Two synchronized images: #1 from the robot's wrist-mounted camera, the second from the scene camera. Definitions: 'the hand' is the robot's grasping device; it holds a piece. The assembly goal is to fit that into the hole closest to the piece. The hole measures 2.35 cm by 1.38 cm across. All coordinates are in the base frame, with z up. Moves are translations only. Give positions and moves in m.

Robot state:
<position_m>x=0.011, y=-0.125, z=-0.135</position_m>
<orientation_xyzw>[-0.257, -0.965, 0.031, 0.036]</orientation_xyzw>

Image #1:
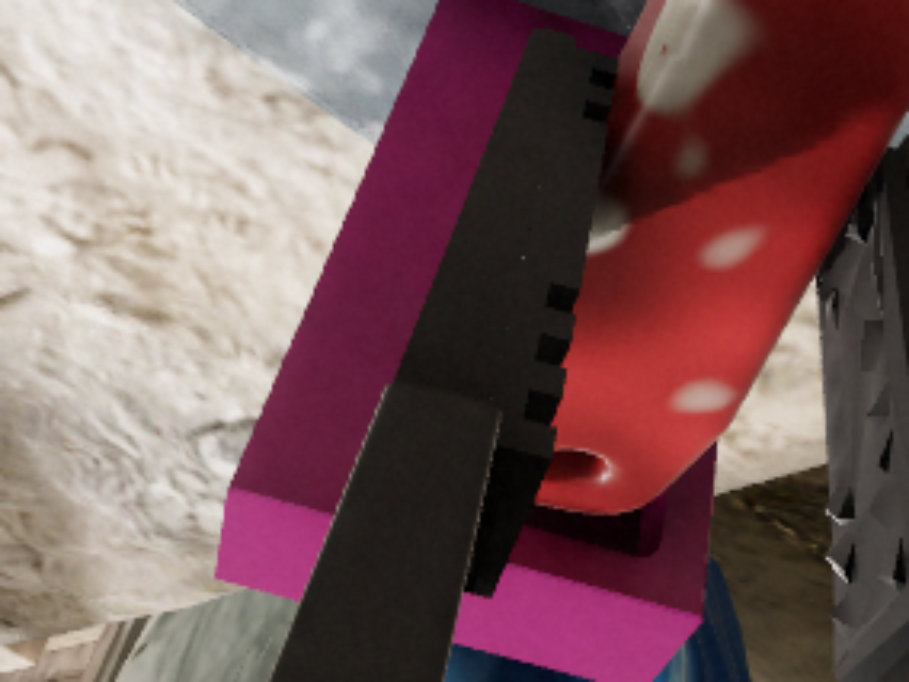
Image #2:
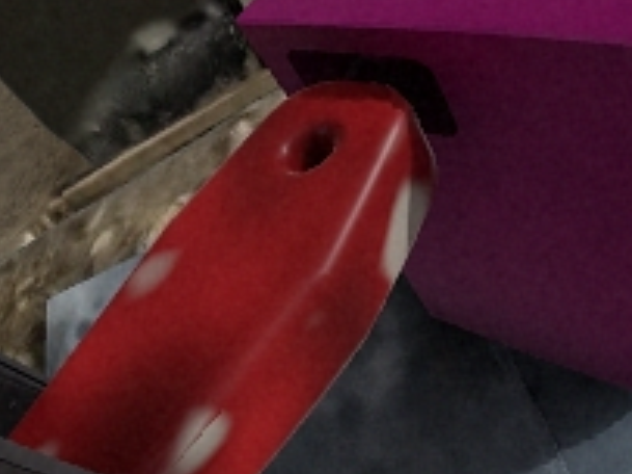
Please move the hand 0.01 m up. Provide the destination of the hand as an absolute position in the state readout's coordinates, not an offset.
x=0.011, y=-0.125, z=-0.125
